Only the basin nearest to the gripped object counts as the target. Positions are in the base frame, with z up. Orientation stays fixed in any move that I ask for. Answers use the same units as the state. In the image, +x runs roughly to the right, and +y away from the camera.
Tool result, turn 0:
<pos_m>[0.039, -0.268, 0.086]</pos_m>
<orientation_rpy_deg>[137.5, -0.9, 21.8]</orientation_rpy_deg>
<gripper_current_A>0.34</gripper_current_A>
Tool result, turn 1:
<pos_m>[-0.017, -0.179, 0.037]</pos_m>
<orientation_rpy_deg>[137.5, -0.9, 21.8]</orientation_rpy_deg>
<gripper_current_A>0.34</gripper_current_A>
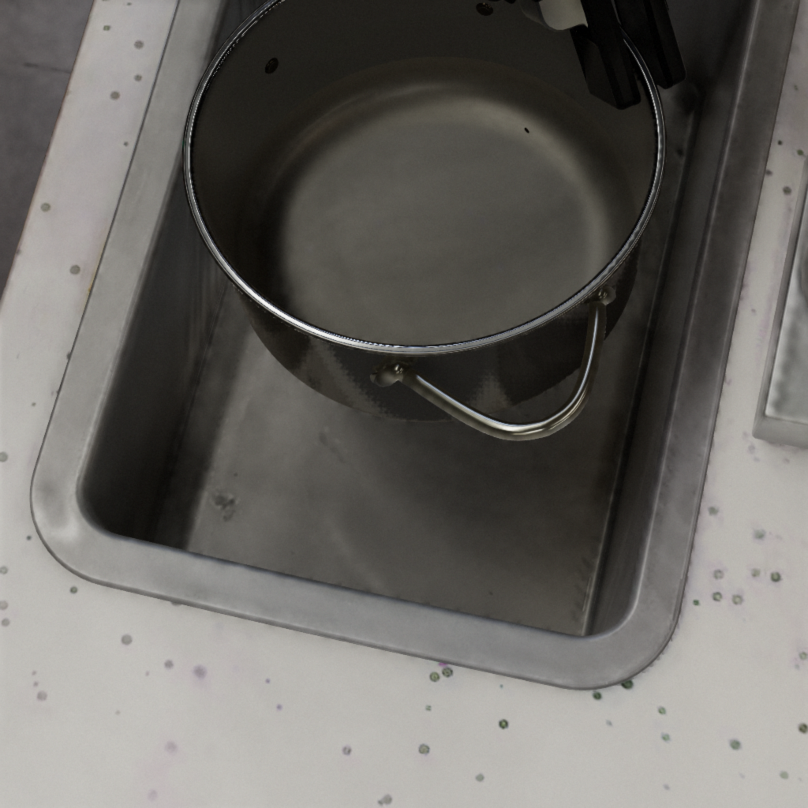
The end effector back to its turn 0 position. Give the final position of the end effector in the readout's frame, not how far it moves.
[0.039, -0.268, 0.086]

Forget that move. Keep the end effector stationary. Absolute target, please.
[-0.017, -0.179, 0.037]
